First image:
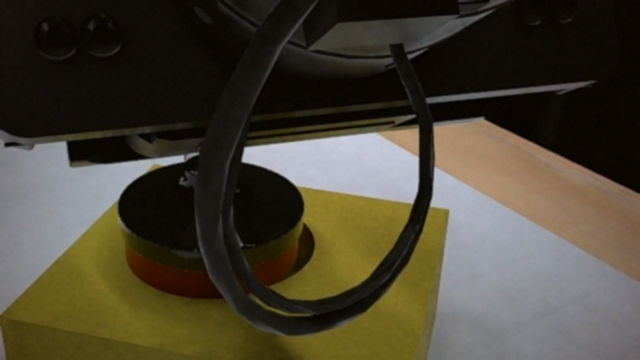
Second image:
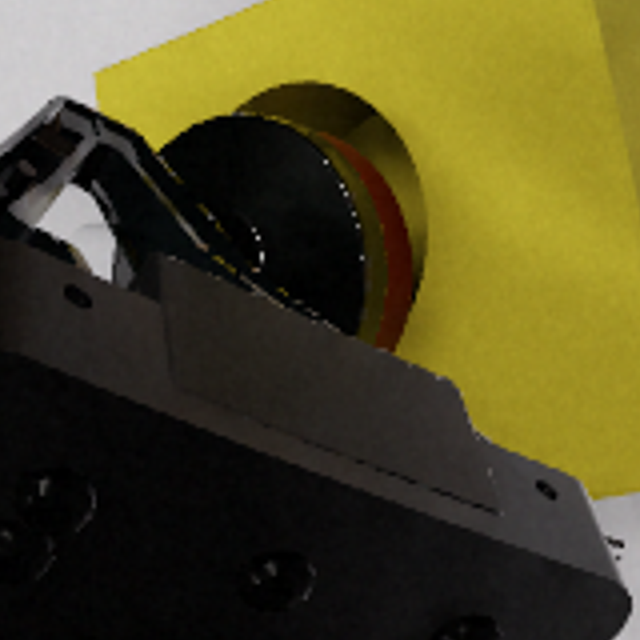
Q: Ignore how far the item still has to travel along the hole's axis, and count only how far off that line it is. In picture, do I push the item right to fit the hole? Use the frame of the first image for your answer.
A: Yes
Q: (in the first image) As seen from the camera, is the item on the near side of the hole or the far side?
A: near
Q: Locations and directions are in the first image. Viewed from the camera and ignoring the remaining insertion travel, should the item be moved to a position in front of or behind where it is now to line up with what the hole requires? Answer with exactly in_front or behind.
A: behind
